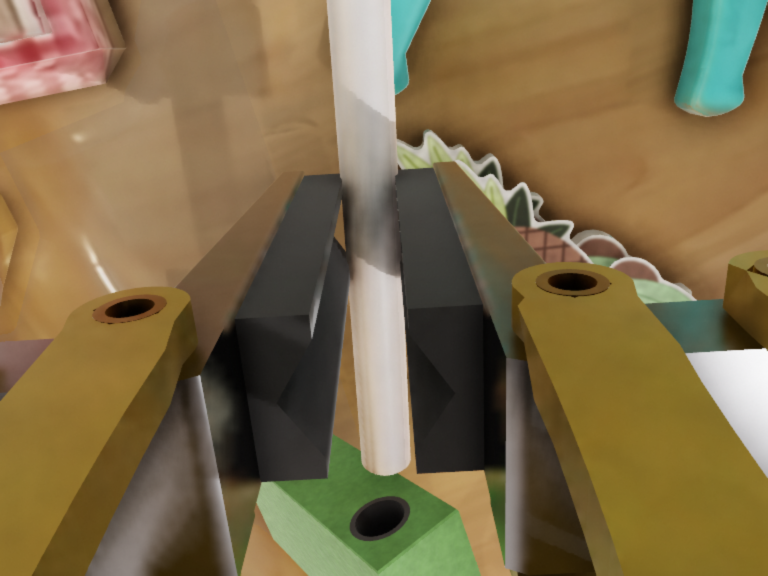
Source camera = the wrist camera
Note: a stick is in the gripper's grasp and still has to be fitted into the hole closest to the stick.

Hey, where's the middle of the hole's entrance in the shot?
[379, 517]

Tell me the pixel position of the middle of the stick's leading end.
[386, 462]

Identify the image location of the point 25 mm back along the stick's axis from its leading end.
[380, 363]

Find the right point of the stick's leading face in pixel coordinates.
[409, 457]

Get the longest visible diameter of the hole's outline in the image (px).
52 px

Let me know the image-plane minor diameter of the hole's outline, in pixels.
32 px

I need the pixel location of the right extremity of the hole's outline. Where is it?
[403, 507]

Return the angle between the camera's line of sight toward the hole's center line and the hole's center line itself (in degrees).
54°

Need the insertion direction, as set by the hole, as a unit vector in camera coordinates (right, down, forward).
[0.31, 0.90, 0.32]

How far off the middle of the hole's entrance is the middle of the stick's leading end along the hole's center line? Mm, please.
11.6 mm

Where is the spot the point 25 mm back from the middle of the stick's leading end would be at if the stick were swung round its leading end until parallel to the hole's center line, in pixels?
[350, 366]

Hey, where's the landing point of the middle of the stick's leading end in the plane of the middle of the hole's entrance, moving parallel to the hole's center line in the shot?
[401, 502]

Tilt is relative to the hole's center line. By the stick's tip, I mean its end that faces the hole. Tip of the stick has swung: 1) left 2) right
1

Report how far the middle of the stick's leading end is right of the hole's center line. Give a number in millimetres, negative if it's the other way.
5.9

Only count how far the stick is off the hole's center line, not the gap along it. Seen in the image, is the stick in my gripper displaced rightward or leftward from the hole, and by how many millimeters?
Rightward, 5.9 mm

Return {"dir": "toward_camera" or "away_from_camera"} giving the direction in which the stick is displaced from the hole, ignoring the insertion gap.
{"dir": "away_from_camera"}

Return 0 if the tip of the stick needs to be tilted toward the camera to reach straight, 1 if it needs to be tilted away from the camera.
0

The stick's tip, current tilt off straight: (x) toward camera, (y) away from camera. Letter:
y
